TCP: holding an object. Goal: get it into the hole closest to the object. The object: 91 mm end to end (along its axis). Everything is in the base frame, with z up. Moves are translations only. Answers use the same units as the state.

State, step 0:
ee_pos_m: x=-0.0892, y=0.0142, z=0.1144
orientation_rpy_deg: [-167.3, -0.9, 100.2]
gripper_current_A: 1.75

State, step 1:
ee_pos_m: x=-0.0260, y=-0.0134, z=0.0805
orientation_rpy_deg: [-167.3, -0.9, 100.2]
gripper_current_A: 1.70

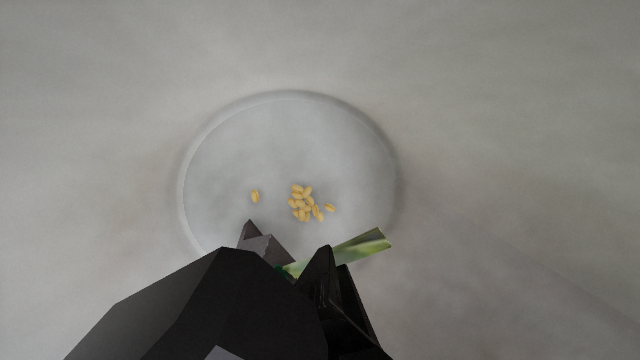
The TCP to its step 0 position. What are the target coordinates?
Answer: x=-0.0892, y=0.0142, z=0.1144
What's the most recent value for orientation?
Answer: [-167.3, -0.9, 100.2]
